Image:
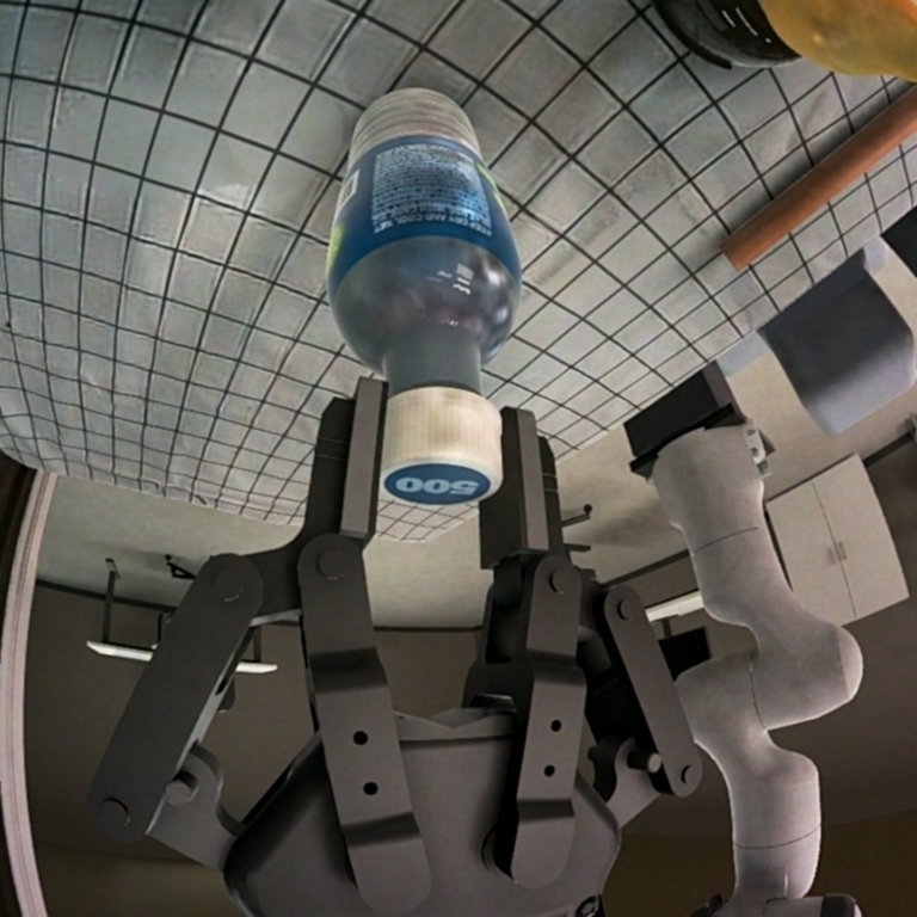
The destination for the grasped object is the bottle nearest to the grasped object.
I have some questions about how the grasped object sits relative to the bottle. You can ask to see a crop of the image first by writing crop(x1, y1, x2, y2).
crop(320, 320, 500, 500)
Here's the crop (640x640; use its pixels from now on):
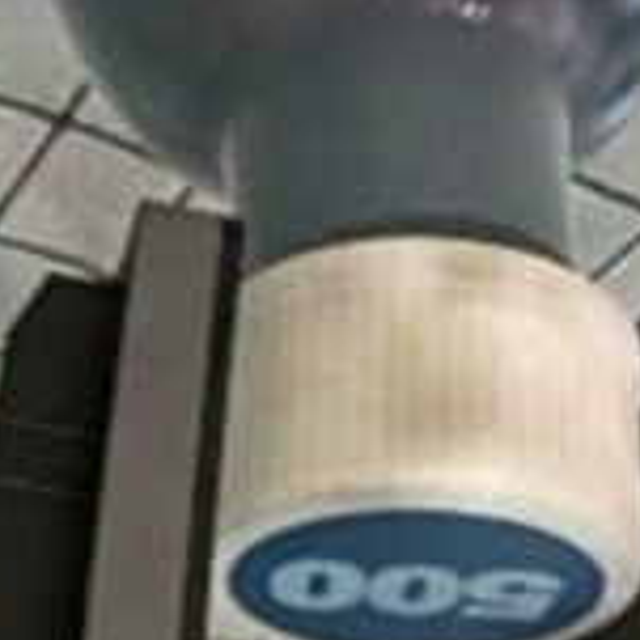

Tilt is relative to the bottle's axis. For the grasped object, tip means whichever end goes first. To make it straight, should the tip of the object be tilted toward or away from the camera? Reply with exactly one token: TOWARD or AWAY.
AWAY

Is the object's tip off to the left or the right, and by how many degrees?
The right, 5°

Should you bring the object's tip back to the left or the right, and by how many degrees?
The left, 5°

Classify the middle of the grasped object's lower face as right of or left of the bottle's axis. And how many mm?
0.3 mm right

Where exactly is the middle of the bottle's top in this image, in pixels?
(411, 326)

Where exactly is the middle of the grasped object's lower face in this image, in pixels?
(418, 365)

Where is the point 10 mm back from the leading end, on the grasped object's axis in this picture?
(417, 493)

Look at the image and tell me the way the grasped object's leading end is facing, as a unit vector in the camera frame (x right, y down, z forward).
[-0.01, -0.90, 0.44]

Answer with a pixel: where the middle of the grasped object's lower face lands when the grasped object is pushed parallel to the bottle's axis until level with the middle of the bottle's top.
(415, 327)
